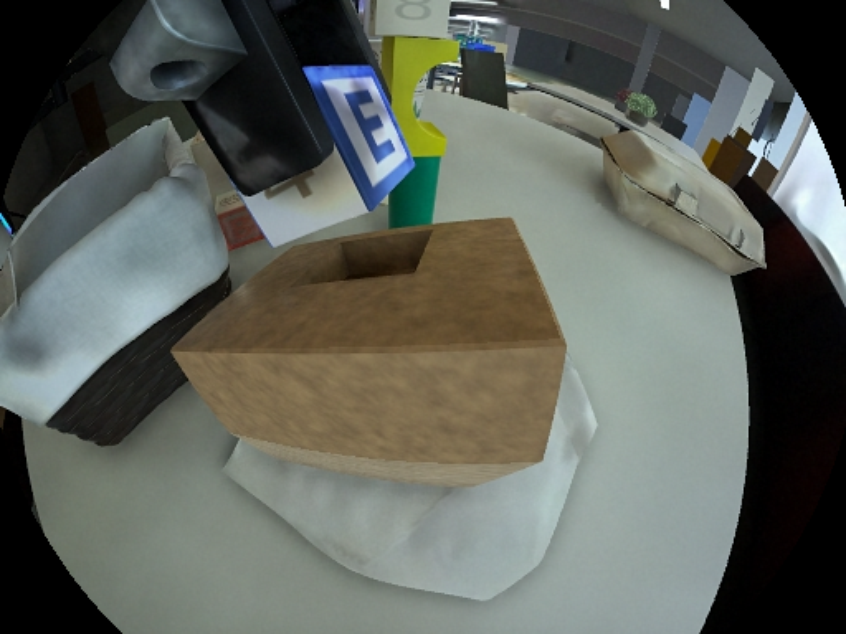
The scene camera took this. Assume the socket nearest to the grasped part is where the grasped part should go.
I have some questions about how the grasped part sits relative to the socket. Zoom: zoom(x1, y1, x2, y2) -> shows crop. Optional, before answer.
zoom(210, 110, 500, 400)
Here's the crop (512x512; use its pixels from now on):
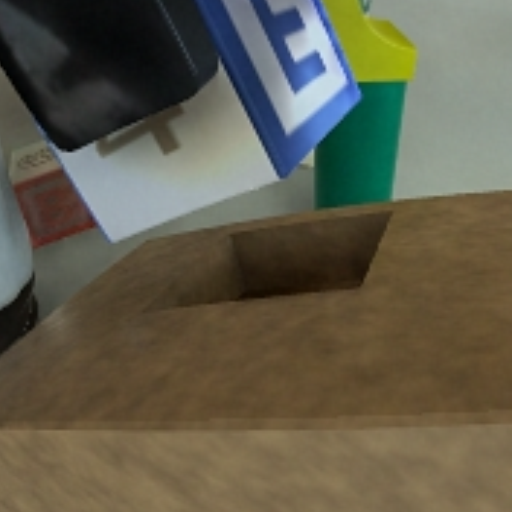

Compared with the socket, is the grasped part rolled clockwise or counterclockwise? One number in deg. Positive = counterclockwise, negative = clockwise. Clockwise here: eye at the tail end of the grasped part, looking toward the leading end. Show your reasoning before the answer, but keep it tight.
Across its leading end, its midline runs from (165, 194) to (333, 130)
Matched to the socket, that would run from (159, 200) to (337, 125)
So it's rolled about 8° clockwise
Answer: -8

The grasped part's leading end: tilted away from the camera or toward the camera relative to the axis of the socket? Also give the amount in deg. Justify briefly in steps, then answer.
If it were straight, the grasped part would be seen about 83° from end-on
It's seen about 79° from end-on
Its tail end leans 83 - 79 = 4° toward the camera, so its leading end points away from the camera
Answer: away, 4 degrees

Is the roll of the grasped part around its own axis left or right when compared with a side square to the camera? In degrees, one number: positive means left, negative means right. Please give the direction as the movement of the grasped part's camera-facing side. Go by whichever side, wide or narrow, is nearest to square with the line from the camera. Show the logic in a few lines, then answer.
Across its leading end, its midline runs from (165, 194) to (333, 130)
Square to the camera, that would run from (146, 217) to (335, 115)
So it's rolled about 35° left
Answer: +35

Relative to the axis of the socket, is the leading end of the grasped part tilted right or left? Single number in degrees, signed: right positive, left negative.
+13

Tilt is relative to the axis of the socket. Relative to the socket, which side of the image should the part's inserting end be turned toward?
Left

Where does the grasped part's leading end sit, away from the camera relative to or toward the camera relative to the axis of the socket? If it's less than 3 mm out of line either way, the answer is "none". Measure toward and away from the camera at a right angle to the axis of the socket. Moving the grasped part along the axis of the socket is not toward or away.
none

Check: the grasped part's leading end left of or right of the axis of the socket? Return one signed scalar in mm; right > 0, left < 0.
-2.2

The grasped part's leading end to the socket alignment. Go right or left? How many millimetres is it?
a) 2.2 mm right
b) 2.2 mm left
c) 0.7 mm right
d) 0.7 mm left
a

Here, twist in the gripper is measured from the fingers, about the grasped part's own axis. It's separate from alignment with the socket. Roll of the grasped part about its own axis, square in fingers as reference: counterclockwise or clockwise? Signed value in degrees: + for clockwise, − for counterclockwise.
+1
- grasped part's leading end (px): (239, 163)
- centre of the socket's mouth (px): (277, 254)
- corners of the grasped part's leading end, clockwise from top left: (109, 246), (211, 155), (364, 98), (288, 179)
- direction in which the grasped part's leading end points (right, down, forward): [0.36, 0.72, 0.60]
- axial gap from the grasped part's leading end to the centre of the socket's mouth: 14.8 mm
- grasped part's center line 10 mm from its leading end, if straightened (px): (223, 94)
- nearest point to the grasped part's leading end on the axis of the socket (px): (254, 158)
